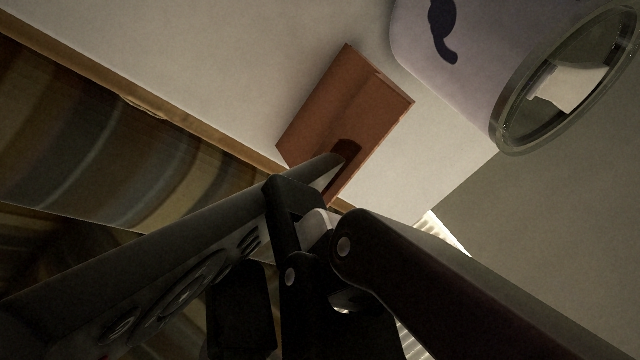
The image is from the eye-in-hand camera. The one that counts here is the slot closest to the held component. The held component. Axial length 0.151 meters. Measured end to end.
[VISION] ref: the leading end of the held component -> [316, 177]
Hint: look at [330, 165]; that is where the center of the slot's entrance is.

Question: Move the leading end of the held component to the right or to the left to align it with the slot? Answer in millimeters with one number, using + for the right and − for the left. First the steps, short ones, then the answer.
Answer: Leading end at [316, 177], slot at [330, 165]
Gap along the axis ≈ 11.9 mm
Pushed straight in, it lands at [323, 173]
Its miss has a component of 6.7 px to the left
Scale that way ≈ 1.68 px/mm
Offset = 6.7 / 1.68 = 4.0 mm
Answer: +4.0
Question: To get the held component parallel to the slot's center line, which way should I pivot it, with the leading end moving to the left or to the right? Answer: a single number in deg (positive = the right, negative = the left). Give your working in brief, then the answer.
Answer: Leading end at [316, 177]
50 mm back along its center line: [273, 204]
If it were straight, that would be at [275, 205]
The difference has a component of 2.5 px to the left
At about 2.19 px/mm, that's 2.5 / 2.19 = 1.1 mm
Its tail end leans asin(1.1 / 50) = 1° that way, so its leading end points to the right
Answer: -1
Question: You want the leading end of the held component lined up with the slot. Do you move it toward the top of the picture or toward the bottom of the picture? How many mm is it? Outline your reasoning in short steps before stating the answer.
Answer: Leading end at [316, 177], slot at [330, 165]
Gap along the axis ≈ 11.9 mm
Pushed straight in, it lands at [323, 173]
Its miss has a component of 8.1 px toward the bottom of the picture
Scale that way ≈ 1.73 px/mm
Offset = 8.1 / 1.73 = 4.7 mm
Answer: 4.7 mm up
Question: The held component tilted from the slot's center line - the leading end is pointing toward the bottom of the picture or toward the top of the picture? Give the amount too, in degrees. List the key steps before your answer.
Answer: Leading end at [316, 177]
50 mm back along its center line: [273, 204]
If it were straight, that would be at [275, 205]
The difference has a component of 0.4 px toward the top of the picture
At about 2.3 px/mm, that's 0.4 / 2.3 = 0.2 mm
Its tail end leans asin(0.2 / 50) = 0° that way
Answer: 0°
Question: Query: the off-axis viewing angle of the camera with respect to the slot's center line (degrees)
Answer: 21
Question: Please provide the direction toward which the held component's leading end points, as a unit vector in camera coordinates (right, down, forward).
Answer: [0.35, -0.22, 0.91]
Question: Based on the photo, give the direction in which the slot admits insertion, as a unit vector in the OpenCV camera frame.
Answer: [0.33, -0.23, 0.92]
